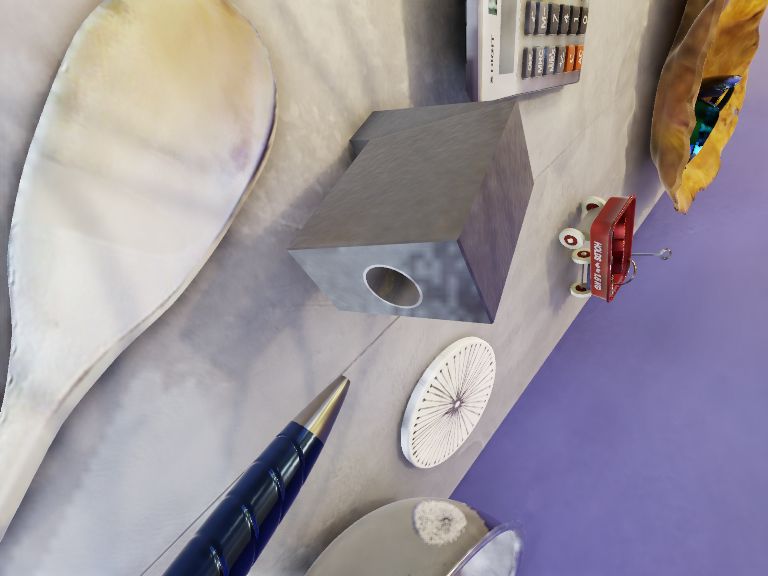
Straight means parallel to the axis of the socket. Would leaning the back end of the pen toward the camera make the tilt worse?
Yes
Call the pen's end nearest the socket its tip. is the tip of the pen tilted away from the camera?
yes
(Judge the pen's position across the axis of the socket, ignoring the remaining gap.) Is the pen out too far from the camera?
No
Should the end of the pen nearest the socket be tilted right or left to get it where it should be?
left
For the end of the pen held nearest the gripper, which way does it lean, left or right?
left
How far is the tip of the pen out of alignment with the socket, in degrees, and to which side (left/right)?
8 degrees, right
